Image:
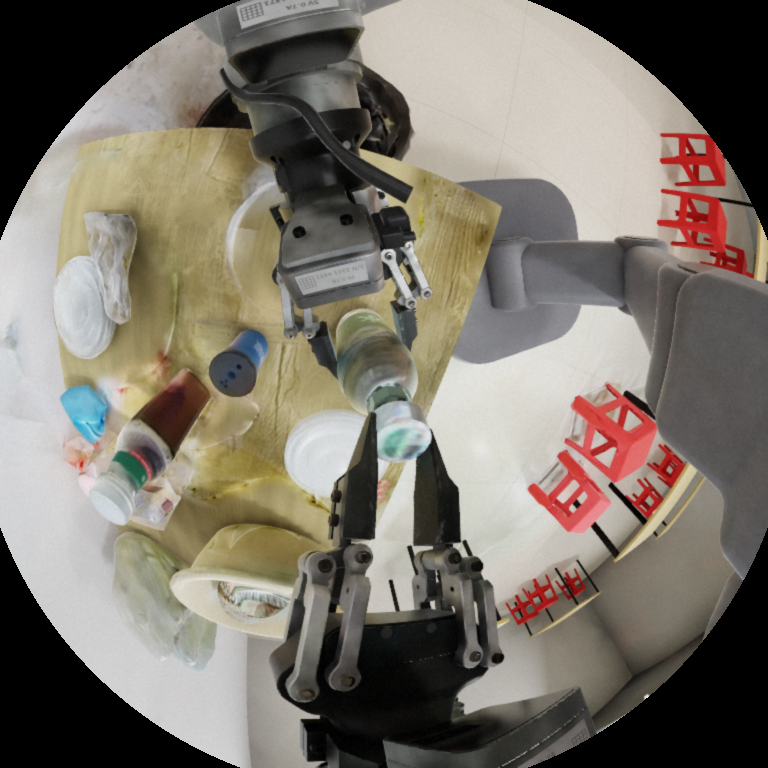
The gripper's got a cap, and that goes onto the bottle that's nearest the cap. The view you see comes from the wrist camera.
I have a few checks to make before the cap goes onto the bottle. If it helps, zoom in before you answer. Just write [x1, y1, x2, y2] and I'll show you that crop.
[350, 360, 450, 460]
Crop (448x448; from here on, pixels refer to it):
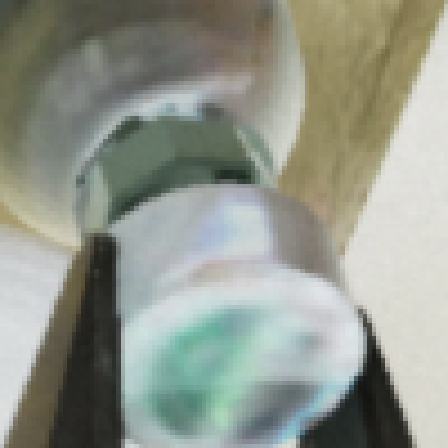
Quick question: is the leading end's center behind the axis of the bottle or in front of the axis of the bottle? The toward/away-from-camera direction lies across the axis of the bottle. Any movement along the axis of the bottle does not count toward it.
In front
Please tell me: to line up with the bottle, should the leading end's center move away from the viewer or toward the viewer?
Away
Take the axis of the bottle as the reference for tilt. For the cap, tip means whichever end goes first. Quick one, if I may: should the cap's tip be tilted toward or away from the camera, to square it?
Away
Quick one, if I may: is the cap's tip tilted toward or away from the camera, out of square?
Toward
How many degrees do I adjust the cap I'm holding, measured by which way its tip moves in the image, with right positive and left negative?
-7°
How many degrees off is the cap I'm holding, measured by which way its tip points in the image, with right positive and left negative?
7°
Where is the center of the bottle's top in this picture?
(195, 242)
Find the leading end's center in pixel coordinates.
(209, 282)
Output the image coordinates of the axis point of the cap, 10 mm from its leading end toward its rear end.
(223, 346)
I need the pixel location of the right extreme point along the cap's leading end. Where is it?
(338, 243)
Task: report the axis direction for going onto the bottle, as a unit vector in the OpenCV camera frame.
[-0.18, -0.43, 0.88]
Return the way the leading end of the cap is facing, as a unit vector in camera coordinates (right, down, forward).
[-0.11, -0.59, 0.80]
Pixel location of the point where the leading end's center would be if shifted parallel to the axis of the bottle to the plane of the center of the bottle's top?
(186, 223)
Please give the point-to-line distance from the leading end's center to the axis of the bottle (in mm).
3.1
